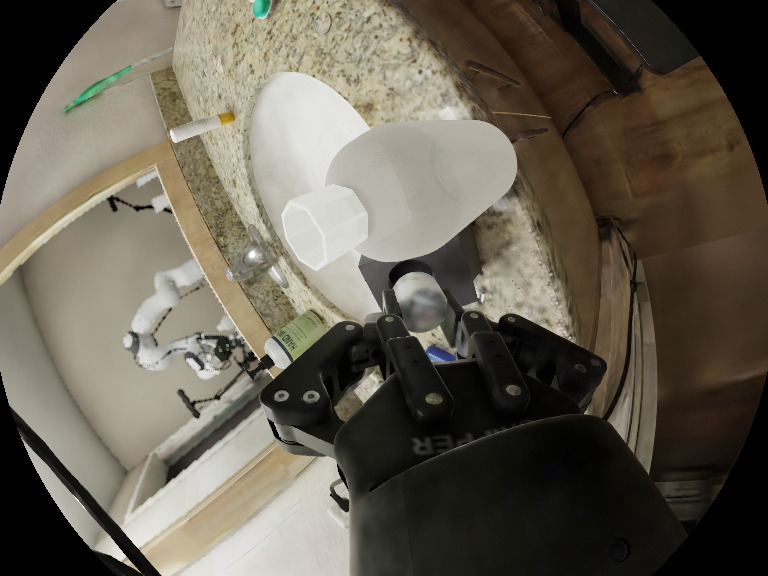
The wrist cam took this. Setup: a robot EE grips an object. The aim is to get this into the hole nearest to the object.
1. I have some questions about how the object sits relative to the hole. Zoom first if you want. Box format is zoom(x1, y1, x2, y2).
zoom(340, 230, 460, 350)
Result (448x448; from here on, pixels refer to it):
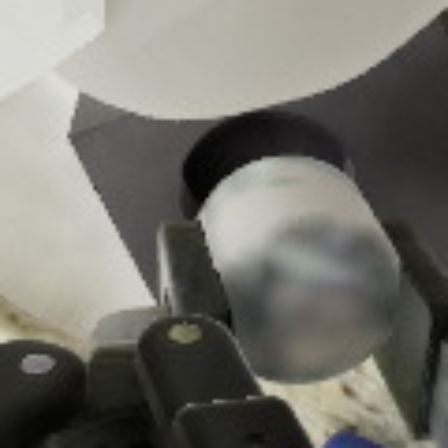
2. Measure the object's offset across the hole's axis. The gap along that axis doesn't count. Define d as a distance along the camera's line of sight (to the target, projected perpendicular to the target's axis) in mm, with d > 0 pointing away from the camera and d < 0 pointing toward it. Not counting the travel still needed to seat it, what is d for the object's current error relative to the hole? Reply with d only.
-2
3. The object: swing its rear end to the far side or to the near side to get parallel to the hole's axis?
Far side
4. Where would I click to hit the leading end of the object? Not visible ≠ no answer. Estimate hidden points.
(282, 239)
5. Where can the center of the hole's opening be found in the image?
(267, 190)
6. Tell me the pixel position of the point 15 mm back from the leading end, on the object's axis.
(300, 283)
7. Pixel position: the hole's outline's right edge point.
(354, 180)
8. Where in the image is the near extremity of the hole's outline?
(256, 110)
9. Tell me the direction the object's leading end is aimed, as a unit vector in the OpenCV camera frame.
[-0.08, -0.43, 0.90]
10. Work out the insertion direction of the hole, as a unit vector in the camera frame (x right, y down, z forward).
[0.03, -0.51, 0.86]
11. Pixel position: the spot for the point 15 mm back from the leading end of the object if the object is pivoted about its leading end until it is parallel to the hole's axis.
(289, 290)
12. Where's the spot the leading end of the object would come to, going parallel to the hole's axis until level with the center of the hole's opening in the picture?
(275, 181)
